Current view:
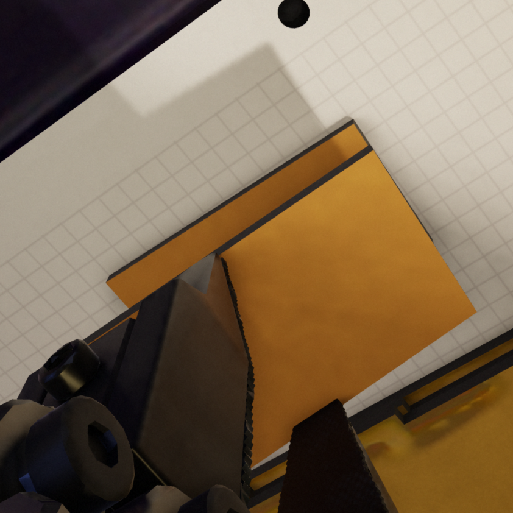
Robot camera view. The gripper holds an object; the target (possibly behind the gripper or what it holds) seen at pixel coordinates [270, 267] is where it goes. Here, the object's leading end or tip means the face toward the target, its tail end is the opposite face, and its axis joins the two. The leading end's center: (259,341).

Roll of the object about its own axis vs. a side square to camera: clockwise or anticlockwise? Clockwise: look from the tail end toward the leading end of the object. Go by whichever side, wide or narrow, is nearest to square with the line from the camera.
Anticlockwise
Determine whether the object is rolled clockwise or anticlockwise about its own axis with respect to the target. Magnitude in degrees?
0.6° clockwise
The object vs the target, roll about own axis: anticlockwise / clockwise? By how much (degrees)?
0.6° clockwise
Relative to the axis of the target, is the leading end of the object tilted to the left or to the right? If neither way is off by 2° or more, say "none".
Left
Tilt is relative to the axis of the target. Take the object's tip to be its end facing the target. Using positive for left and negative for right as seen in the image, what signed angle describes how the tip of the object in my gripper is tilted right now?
6.3°
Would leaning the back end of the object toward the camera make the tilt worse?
Yes
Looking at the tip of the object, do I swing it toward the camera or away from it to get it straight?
Toward
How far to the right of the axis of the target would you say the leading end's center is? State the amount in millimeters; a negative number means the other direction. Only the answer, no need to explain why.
0.1
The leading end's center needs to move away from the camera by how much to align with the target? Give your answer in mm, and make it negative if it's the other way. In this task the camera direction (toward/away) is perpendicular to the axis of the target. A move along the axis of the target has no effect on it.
8.8
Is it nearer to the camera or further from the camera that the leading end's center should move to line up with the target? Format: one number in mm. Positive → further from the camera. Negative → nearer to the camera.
8.8
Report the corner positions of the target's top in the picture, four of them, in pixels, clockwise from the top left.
(104,282), (352,123), (444,251), (199,392)
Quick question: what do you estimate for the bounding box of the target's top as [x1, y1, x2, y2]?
[104, 123, 444, 392]
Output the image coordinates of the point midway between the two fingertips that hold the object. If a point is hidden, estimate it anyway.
(261,337)
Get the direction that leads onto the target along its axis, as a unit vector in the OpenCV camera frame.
[0.06, -0.33, 0.94]
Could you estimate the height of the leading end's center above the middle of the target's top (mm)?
38.3
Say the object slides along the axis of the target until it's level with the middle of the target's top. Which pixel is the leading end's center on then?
(277,228)
